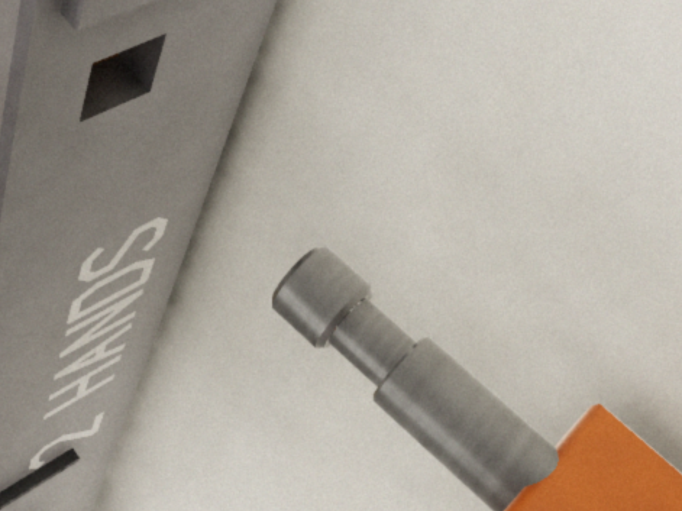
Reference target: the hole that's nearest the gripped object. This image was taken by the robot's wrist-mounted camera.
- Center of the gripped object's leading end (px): (296, 273)
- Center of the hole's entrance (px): (122, 77)
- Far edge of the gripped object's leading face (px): (301, 280)
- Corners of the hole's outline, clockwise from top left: (92, 63), (166, 32), (150, 91), (79, 122)
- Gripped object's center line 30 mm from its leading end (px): (540, 493)
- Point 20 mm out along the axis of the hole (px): (240, 213)
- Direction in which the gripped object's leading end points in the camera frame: [-0.73, -0.62, 0.29]
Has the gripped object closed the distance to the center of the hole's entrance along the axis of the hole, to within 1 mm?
No
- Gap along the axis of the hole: 28.6 mm
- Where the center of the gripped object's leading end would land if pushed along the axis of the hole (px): (122, 75)
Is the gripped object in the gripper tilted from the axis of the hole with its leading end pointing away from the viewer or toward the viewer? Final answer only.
Toward
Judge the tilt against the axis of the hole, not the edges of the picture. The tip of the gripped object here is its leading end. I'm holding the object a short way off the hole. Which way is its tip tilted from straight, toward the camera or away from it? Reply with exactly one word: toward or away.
toward
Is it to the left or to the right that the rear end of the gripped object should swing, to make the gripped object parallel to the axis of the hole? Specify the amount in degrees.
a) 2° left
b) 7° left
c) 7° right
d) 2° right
b
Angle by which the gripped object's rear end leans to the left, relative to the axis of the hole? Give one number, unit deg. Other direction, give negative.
-7
